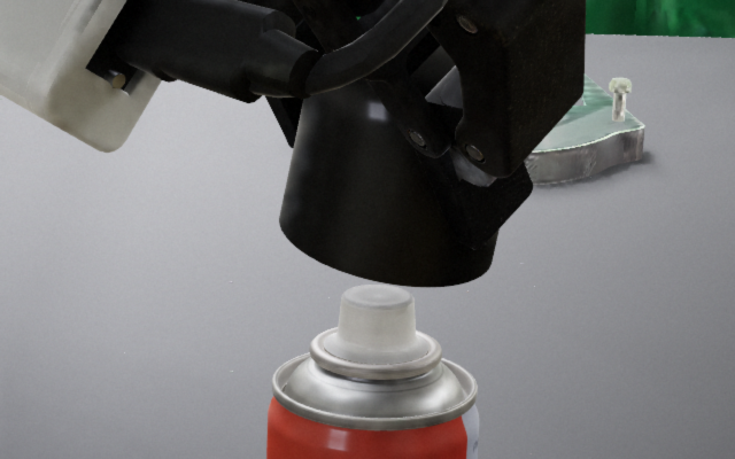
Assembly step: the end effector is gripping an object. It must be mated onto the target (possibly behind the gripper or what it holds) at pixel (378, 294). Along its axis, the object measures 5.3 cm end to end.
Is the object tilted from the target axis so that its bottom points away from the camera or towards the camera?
away
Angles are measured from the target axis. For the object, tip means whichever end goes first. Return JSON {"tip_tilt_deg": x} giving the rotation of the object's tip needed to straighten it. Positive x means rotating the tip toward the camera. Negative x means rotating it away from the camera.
{"tip_tilt_deg": 6}
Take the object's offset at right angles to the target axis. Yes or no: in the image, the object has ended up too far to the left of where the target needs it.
No
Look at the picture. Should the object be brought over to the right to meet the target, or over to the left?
left
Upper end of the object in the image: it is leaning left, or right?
right
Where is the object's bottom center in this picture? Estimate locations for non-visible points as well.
(385, 238)
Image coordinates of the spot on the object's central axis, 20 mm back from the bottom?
(402, 162)
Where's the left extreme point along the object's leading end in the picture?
(279, 218)
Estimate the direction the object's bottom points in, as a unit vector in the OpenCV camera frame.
[-0.19, 0.90, 0.39]
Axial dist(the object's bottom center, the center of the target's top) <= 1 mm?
no
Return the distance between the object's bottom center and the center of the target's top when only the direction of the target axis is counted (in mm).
14.6
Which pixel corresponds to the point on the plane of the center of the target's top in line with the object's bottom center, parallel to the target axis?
(383, 296)
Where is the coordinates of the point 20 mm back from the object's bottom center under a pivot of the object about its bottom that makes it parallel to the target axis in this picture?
(388, 158)
